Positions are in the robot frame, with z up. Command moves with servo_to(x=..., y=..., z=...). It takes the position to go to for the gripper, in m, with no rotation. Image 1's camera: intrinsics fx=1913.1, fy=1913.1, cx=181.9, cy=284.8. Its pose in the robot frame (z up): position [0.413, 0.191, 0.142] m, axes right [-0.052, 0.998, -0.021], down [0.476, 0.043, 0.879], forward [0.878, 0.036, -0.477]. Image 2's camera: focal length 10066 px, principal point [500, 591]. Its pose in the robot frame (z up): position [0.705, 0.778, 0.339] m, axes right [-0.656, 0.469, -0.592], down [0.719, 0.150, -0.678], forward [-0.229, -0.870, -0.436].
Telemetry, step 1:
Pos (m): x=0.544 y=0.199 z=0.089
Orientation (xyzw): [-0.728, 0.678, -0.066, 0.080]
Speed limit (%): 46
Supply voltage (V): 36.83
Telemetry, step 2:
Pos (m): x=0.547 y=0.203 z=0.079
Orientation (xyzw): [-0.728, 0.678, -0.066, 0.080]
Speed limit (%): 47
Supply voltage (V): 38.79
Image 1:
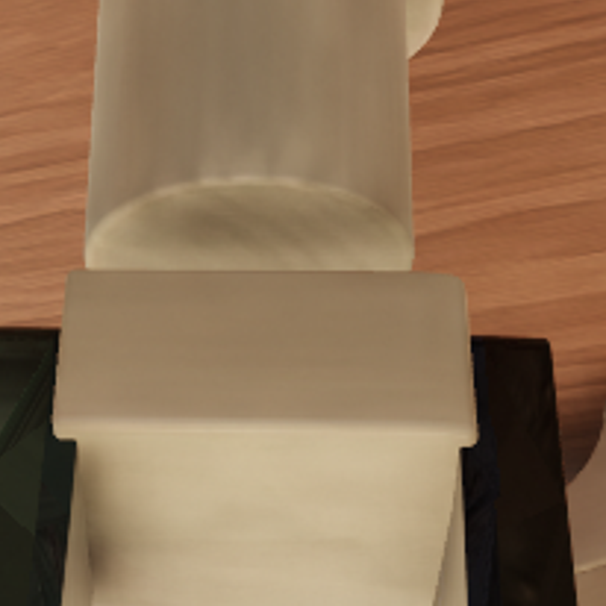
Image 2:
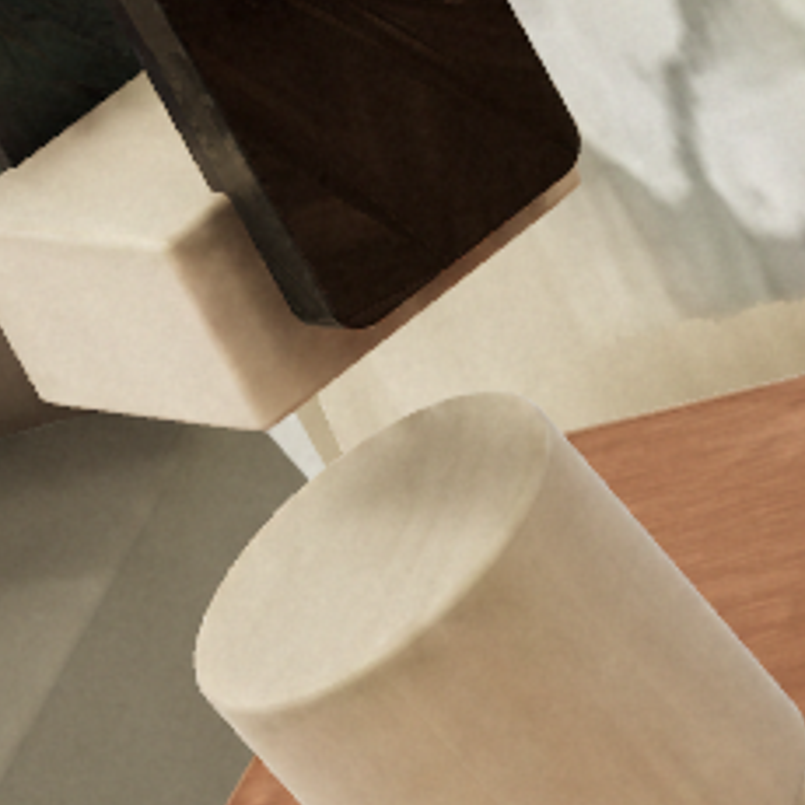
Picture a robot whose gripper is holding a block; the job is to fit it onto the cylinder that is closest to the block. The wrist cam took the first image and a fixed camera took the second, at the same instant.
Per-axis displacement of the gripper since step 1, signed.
x=0.003 y=0.004 z=-0.010
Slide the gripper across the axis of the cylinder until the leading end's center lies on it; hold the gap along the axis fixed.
servo_to(x=0.555, y=0.202, z=0.079)
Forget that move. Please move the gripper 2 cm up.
servo_to(x=0.547, y=0.203, z=0.099)
